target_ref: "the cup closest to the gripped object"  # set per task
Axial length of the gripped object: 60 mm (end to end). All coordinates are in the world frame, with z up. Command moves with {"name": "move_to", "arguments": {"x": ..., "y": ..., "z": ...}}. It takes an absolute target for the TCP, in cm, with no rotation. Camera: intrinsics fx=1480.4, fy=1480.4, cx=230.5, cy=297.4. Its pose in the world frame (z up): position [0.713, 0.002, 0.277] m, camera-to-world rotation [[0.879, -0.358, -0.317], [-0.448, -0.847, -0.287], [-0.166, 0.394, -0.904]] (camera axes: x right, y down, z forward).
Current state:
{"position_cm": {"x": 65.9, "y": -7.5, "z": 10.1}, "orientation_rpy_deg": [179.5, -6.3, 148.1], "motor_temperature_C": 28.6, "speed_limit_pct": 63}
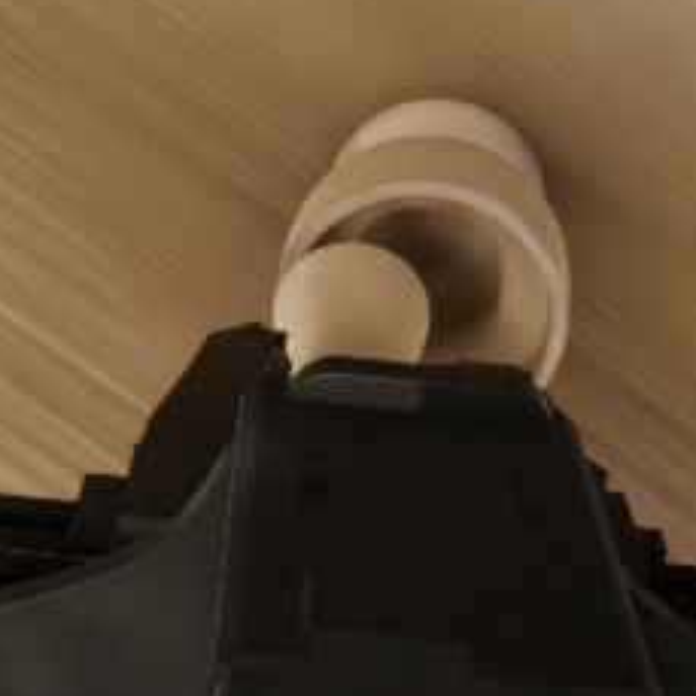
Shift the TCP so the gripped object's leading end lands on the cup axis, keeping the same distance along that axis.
{"name": "move_to", "arguments": {"x": 66.8, "y": -8.1, "z": 10.1}}
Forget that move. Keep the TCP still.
{"name": "move_to", "arguments": {"x": 65.9, "y": -7.5, "z": 10.1}}
